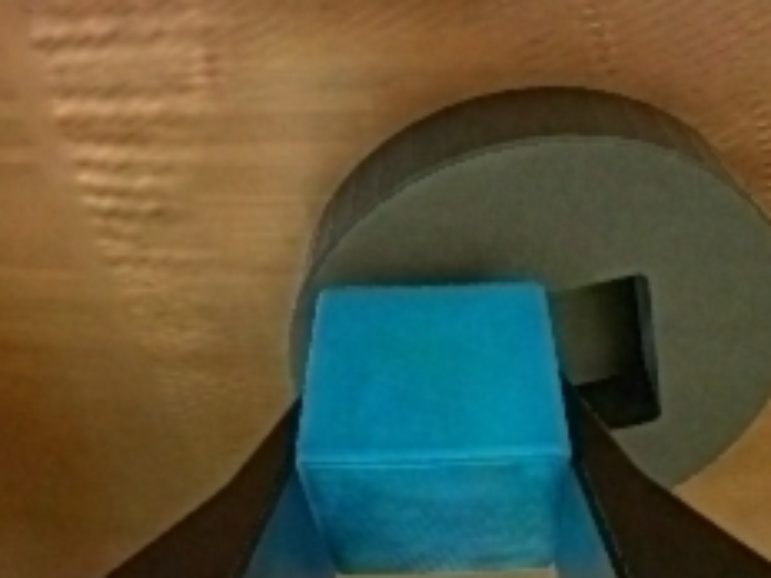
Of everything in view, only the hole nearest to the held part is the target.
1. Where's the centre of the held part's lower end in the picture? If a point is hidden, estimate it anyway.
(435, 354)
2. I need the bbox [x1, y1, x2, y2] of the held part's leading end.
[317, 276, 544, 417]
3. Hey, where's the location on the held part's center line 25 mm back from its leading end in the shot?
(437, 501)
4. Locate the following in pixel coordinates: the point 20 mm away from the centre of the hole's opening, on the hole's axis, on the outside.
(570, 464)
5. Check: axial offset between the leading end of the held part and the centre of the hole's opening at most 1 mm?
No
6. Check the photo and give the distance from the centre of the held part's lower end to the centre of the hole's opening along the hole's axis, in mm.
9 mm
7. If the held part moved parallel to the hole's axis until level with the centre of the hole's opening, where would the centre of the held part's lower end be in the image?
(434, 316)
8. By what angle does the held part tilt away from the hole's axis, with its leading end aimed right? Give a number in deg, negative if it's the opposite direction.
+1
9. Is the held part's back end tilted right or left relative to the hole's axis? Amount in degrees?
Left, 1°
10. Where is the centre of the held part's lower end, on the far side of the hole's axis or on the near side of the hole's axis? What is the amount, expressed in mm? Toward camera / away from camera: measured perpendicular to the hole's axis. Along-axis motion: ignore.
Near side, 15 mm
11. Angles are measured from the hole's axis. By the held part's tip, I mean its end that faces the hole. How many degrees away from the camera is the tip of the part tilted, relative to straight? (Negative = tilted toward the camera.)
-7°
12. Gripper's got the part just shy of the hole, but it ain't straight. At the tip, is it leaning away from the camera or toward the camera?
Toward
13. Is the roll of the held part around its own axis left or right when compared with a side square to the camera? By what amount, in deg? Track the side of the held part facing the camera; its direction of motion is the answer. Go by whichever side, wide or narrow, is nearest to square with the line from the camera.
Left, 2°
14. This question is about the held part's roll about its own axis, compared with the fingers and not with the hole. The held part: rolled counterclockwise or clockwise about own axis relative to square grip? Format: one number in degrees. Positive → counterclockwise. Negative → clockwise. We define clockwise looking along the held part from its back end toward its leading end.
-1
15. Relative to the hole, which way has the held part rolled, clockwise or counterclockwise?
Clockwise
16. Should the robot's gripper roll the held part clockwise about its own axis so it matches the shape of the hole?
No
